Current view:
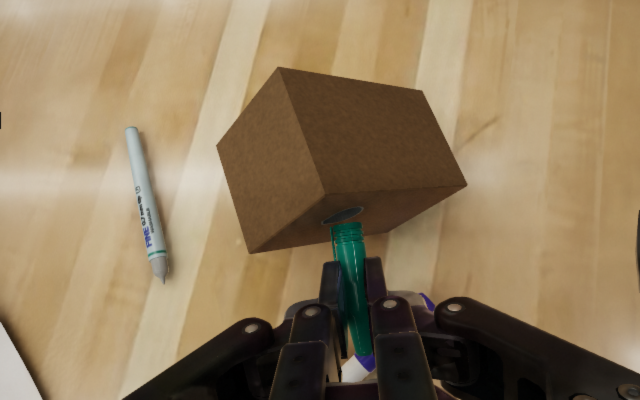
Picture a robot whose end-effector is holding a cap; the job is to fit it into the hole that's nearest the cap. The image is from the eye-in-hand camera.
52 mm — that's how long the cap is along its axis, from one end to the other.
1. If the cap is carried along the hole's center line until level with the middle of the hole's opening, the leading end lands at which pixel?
x=342, y=215
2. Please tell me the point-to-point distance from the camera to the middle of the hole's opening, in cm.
18.7 cm
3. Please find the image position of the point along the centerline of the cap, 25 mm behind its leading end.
x=354, y=285
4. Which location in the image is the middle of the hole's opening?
x=342, y=216
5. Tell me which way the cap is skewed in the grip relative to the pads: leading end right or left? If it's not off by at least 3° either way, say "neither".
neither
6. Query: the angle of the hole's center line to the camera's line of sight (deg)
75
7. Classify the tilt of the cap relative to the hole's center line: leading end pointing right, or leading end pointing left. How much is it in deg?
12° right
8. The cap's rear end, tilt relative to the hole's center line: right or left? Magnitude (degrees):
12° left
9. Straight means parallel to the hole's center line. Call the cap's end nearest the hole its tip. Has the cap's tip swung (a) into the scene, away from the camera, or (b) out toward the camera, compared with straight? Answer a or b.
b
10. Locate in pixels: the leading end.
x=345, y=224
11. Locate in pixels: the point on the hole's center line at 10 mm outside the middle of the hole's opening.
x=350, y=238
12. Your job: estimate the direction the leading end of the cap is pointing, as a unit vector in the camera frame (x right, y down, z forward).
[-0.14, -0.98, 0.14]
